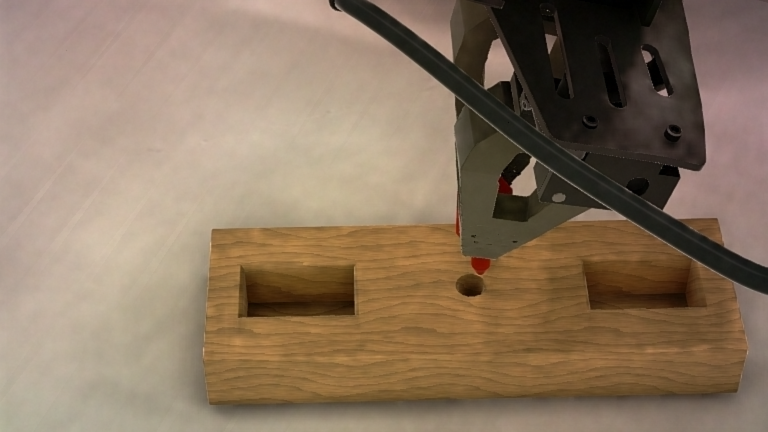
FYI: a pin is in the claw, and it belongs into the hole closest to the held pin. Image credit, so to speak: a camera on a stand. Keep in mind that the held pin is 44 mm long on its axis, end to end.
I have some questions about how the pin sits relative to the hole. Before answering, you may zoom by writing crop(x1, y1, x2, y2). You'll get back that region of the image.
crop(430, 230, 530, 330)
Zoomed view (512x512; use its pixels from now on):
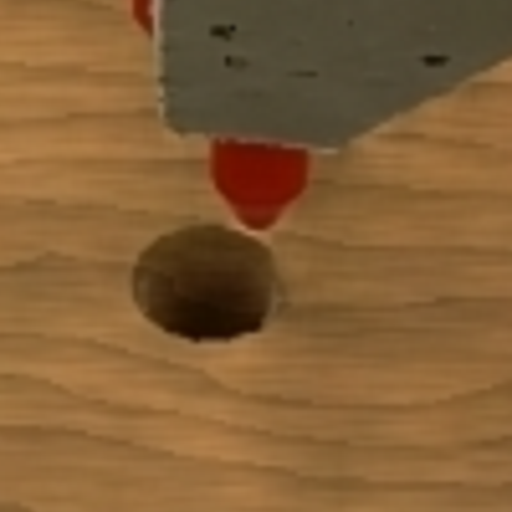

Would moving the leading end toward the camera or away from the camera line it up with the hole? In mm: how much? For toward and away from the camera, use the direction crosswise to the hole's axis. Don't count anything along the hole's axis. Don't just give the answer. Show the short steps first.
Leading end at [256, 214], hole at [209, 283]
Gap along the axis ≈ 7.1 mm
Pushed straight in, it lands at [252, 282]
Its miss has a component of 3.6 px away from the camera
Scale that way ≈ 10.61 px/mm
Offset = 3.6 / 10.61 = 0.3 mm
Answer: toward, 0.3 mm
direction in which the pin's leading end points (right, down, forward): [0.01, 0.65, 0.76]
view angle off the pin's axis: 39°
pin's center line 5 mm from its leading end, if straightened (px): [259, 166]
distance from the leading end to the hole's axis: 3.1 mm
